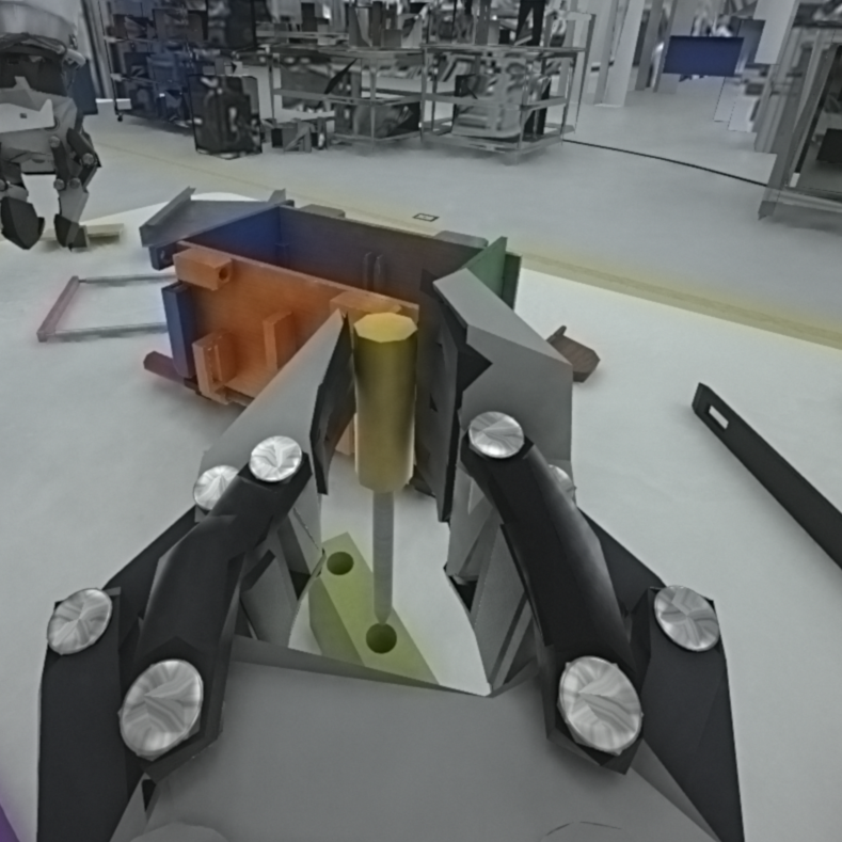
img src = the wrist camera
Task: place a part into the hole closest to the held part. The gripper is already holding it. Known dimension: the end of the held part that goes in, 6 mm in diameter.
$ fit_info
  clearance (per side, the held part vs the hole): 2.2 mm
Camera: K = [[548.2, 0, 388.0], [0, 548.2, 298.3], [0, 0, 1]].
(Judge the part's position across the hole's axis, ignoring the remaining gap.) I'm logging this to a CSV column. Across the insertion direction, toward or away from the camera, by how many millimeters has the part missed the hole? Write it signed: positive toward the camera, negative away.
3.7
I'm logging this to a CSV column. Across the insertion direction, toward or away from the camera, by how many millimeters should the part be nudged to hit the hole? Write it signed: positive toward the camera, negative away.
-3.7
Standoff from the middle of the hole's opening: 13.2 mm
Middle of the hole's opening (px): (381, 637)
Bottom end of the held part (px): (382, 623)
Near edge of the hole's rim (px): (380, 653)
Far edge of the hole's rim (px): (381, 622)
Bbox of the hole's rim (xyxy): [365, 622, 397, 653]
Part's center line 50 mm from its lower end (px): (383, 501)
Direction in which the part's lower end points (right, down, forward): [-0.01, 0.91, 0.42]
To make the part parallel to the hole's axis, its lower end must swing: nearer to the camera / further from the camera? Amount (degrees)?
Further, 1 degree
